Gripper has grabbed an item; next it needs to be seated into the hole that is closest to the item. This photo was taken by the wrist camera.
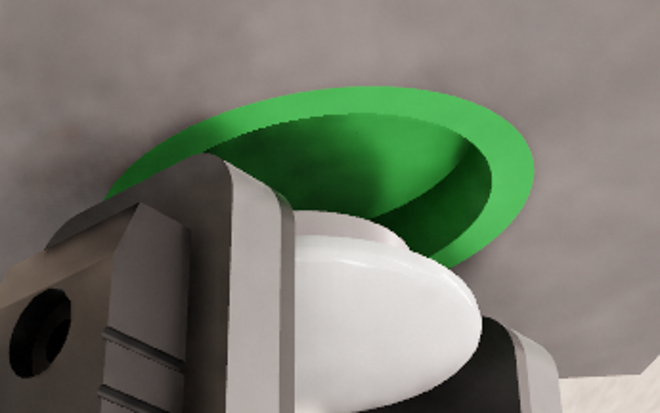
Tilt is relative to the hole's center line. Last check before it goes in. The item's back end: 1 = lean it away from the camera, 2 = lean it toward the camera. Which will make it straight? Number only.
1
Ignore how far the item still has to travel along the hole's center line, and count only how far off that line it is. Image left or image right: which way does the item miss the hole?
Image left
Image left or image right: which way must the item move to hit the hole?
Image right
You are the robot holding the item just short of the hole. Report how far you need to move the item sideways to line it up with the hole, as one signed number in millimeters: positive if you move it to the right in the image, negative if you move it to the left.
+2.1 mm
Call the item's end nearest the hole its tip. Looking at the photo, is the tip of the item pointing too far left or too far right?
It's pointing too far right.
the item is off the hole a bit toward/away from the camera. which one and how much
away, 1.3 mm
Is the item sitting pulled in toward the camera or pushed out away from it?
Pushed out away from the camera, 1.3 mm.
